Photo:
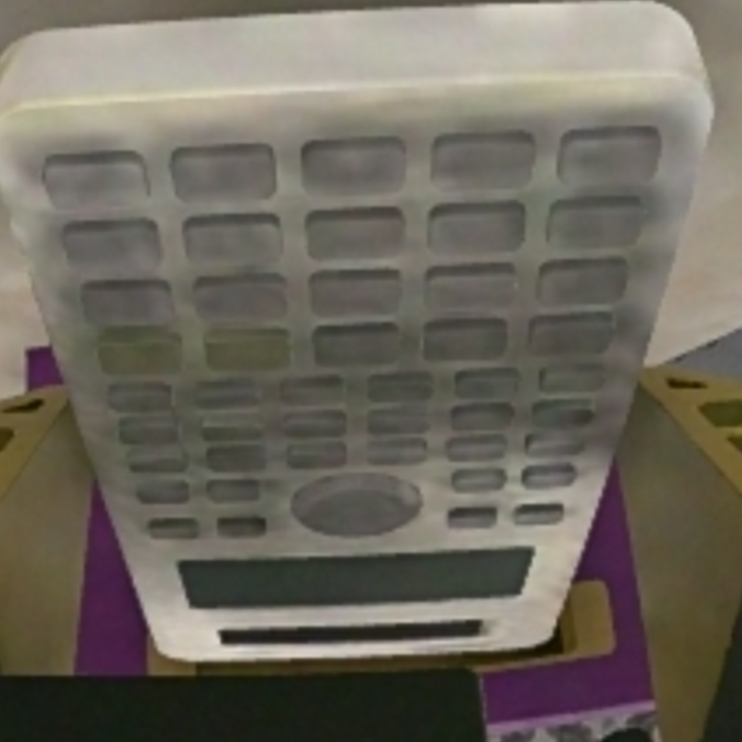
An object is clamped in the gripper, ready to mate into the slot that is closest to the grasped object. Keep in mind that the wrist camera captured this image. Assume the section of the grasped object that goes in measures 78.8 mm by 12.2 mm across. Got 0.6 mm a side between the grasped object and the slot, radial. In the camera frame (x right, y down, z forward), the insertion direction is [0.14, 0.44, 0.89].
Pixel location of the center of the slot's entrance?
(381, 645)
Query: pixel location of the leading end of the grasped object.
(354, 631)
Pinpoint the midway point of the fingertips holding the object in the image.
(353, 403)
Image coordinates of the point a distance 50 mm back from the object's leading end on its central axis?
(354, 528)
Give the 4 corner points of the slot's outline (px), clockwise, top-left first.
(184, 632), (569, 590), (578, 653), (188, 695)
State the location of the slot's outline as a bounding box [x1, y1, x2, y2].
[184, 590, 578, 695]
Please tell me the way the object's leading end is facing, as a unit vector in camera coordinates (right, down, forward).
[0.12, 0.60, 0.79]
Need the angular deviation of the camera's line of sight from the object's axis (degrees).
20°
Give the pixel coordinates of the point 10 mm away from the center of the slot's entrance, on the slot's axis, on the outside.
(382, 637)
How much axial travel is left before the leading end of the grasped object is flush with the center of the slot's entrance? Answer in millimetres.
Unclear from nearly end-on: roughly 0 to 16 mm. A look from the side would settle it.
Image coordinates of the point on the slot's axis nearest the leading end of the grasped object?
(381, 644)
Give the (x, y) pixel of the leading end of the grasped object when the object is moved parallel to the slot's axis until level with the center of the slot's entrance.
(354, 632)
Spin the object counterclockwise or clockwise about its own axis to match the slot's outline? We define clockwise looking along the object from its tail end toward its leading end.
Counterclockwise
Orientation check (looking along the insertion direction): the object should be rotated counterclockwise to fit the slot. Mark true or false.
True
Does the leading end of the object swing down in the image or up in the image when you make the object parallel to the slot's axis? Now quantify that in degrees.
Up, 11°
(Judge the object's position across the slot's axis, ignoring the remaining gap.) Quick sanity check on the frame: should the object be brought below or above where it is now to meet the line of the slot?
Below
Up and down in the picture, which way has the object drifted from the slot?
Up
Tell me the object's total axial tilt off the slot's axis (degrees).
11°
